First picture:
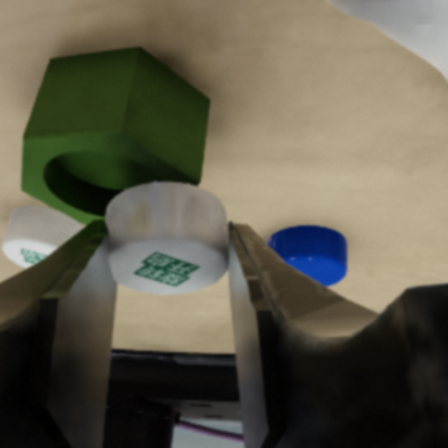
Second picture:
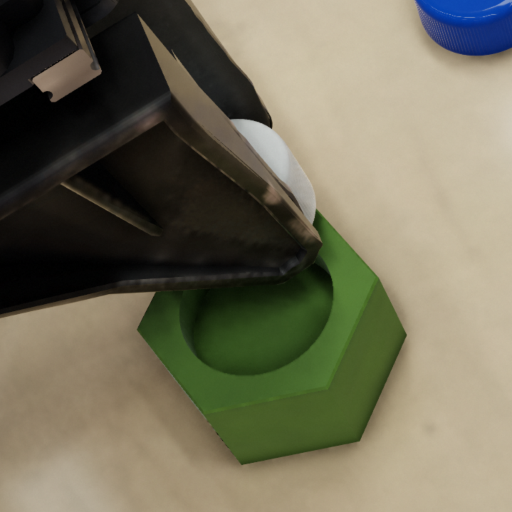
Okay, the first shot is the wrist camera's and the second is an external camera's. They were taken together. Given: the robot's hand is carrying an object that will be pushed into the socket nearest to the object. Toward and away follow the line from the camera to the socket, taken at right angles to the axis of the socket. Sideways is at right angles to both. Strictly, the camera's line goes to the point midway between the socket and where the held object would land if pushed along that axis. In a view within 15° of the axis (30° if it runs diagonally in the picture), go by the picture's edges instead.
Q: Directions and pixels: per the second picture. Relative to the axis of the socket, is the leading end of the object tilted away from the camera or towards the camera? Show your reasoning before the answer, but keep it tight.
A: If it were straight, the object would be seen about 34° from end-on
It's seen about 42° from end-on
Its back end leans 42 - 34 = 8° away from the camera, so its leading end points towards the camera
=> towards
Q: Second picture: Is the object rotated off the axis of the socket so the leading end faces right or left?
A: right
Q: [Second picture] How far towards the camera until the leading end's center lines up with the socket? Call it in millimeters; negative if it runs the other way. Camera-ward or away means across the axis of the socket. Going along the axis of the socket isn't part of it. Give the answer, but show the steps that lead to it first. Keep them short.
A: The second picture: leading end at (245, 221), socket at (255, 302)
The first picture: leading end at (166, 215), socket at (104, 187)
Let g be the gap along the axis, d the offset away from the second picture's camera, and s the offset to the right in the second picture
s ≈ 6.6 mm
In the second picture it looks 14.7 mm out along the axis: 0.53 g + 0.85 d - 0.01 s = 14.7
In the first picture it looks 3.6 mm out along the axis: 0.86 g - 0.17 d + 0.47 s = 3.6
Solving: g = 3.6 mm, d = 15.1 mm
=> 15.1
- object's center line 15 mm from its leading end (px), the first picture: (166, 269)
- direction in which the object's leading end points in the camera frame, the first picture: [-0.03, -0.77, 0.64]
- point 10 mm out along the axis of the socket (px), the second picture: (240, 279)
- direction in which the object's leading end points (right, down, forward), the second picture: [0.34, 0.54, 0.77]
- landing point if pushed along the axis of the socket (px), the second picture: (251, 230)
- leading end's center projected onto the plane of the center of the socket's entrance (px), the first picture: (168, 203)
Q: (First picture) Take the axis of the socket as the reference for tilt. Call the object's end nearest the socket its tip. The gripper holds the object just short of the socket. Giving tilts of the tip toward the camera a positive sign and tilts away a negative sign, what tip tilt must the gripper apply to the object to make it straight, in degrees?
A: +5°
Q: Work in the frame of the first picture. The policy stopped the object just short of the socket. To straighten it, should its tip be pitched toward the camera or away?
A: Its tip should be pitched toward the camera.
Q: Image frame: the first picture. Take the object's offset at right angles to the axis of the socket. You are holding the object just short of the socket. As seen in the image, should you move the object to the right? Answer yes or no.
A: No
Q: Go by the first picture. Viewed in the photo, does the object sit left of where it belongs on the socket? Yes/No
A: No
